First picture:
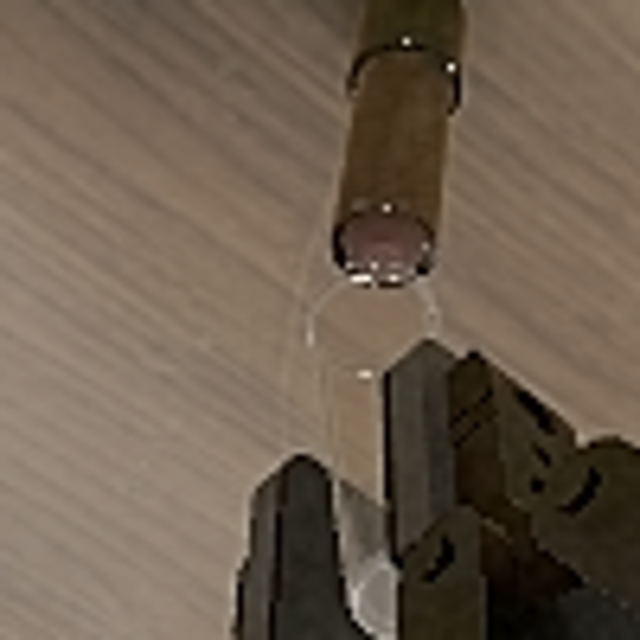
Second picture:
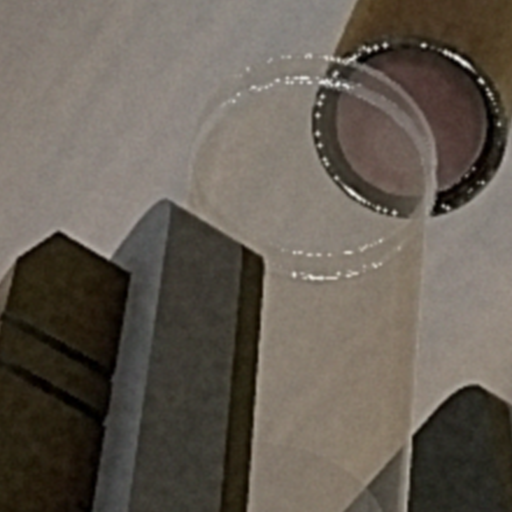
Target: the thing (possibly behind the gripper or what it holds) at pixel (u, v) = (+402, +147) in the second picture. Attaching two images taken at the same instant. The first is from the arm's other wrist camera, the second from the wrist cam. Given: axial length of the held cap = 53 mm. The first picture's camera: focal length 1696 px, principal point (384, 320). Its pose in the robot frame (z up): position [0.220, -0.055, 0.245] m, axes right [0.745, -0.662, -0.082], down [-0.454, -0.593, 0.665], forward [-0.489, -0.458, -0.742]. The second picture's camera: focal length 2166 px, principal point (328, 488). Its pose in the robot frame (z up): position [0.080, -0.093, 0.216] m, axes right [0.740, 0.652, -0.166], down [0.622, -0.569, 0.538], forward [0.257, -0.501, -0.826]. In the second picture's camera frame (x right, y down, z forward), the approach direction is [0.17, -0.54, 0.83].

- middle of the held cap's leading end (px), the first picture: (371, 313)
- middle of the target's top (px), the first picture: (381, 263)
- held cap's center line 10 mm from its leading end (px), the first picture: (379, 359)
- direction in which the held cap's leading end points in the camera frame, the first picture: [-0.12, -0.61, 0.78]
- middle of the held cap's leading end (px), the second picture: (314, 157)
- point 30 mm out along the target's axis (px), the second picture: (337, 340)
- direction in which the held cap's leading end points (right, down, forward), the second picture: [0.07, -0.70, 0.72]
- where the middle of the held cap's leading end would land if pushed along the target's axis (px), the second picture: (322, 136)
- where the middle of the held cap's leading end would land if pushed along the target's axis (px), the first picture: (373, 295)
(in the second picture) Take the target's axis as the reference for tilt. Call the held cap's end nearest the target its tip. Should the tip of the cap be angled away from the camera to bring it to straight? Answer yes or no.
yes
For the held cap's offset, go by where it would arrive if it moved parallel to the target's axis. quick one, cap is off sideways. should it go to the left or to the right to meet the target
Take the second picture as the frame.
to the right
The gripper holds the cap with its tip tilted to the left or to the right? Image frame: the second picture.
The tip is tilted to the left.
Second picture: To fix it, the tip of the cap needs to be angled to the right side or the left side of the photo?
It needs to be angled to the right side.
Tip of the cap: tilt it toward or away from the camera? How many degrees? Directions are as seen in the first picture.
Toward, 5°
